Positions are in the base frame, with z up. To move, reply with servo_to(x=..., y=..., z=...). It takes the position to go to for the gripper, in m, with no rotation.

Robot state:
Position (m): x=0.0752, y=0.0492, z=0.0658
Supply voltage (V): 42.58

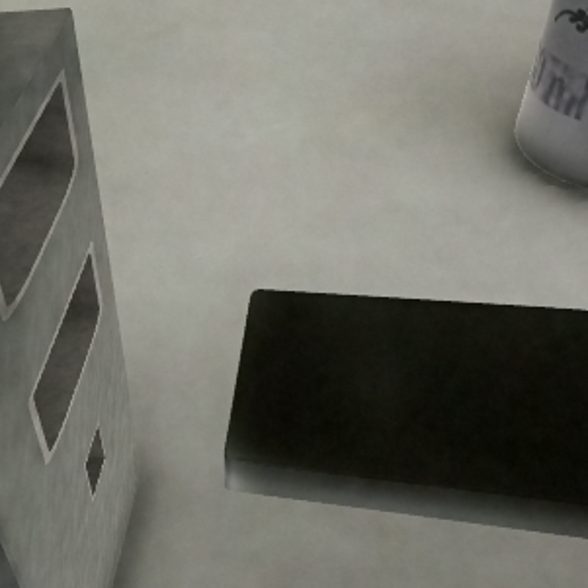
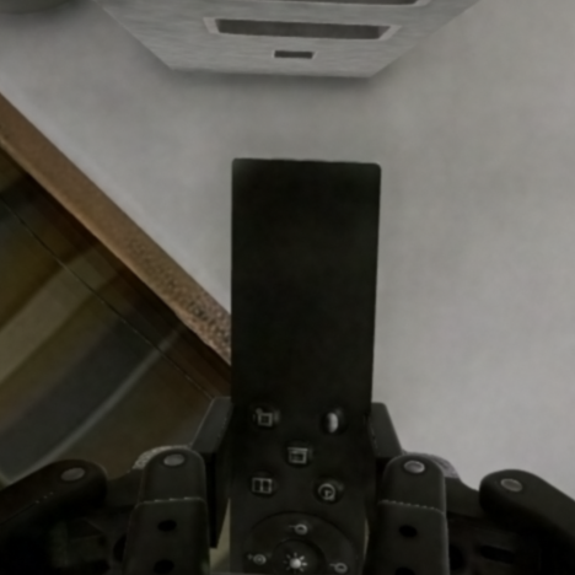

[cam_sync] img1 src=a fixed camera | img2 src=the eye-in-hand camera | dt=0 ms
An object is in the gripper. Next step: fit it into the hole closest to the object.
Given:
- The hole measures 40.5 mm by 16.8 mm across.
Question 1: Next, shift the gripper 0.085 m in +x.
servo_to(x=0.1602, y=0.0492, z=0.0658)
